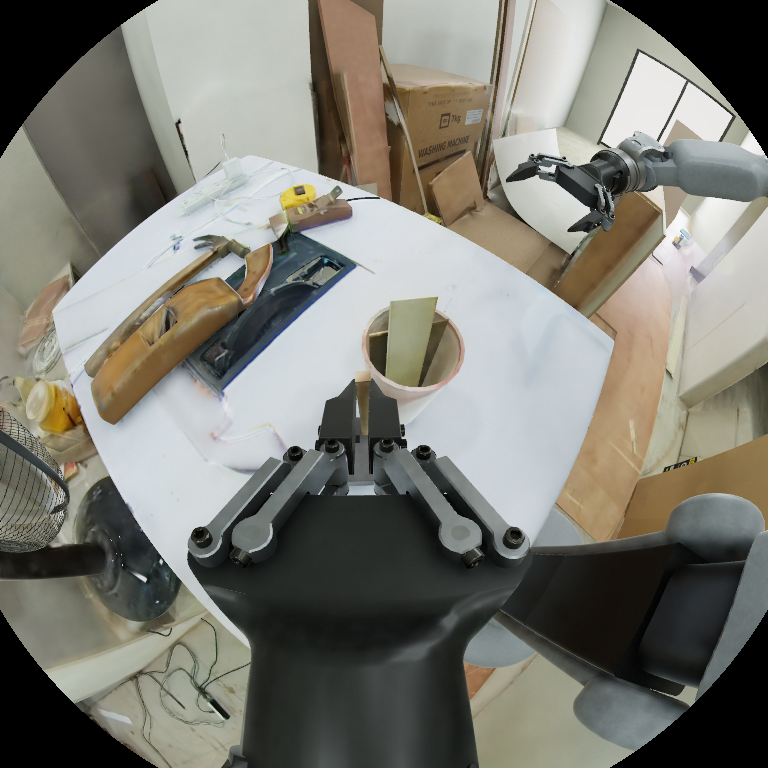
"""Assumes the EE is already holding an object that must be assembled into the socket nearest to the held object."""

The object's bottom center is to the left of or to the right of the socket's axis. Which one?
Right
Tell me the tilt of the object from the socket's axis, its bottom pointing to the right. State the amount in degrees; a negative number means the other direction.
1.2
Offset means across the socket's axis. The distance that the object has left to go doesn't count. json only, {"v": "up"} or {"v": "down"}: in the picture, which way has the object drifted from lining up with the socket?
{"v": "up"}
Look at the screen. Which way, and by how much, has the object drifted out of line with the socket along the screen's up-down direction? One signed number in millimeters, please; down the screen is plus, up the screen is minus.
-6.1 mm
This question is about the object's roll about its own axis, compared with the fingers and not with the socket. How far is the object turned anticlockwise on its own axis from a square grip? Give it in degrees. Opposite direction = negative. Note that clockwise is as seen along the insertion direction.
4.9
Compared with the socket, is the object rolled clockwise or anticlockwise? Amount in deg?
Anticlockwise, 2.9°
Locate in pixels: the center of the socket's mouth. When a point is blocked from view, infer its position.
(354, 439)
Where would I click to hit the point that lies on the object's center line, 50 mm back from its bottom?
(365, 413)
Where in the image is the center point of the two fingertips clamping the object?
(363, 383)
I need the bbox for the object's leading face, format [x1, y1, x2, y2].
[361, 427, 372, 435]
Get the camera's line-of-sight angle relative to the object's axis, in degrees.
15.1°
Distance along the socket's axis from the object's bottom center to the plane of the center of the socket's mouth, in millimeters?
Unclear when looking along the axis: about 0 to 11 mm. A side view would help.
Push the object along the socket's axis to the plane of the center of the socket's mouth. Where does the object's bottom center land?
(367, 432)
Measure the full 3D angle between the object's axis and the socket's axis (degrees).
1.2°
